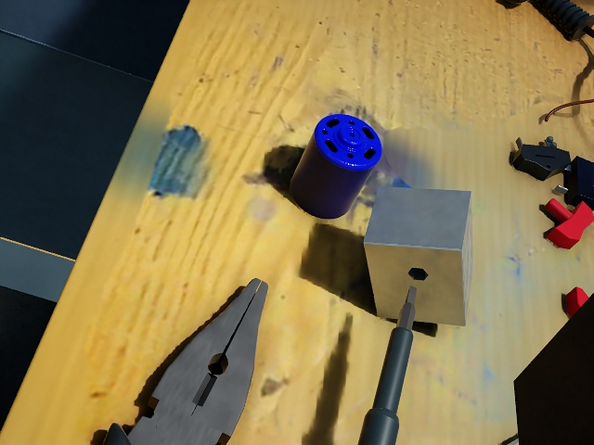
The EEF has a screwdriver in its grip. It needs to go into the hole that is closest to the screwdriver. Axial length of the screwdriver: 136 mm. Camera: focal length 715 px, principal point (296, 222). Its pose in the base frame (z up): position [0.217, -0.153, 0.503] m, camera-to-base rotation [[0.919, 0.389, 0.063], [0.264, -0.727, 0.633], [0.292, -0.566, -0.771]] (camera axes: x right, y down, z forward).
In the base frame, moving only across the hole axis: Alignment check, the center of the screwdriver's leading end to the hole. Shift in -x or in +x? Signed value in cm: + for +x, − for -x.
0.1

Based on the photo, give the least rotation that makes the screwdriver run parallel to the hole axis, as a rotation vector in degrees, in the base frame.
[-4, 0, 0]

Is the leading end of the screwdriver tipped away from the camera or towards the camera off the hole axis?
towards

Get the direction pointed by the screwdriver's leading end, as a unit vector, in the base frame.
[0.00, 1.00, 0.08]

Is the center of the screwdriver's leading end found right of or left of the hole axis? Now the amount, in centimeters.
left, 0.1 cm
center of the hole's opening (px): (417, 274)
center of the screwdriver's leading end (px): (413, 287)
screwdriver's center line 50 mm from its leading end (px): (380, 428)
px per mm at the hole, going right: 3.0
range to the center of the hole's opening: 24.4 cm
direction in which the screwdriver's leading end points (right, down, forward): [0.29, -0.77, 0.57]
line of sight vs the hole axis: 52 degrees
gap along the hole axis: 0.6 cm
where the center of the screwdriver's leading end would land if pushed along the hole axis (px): (416, 273)
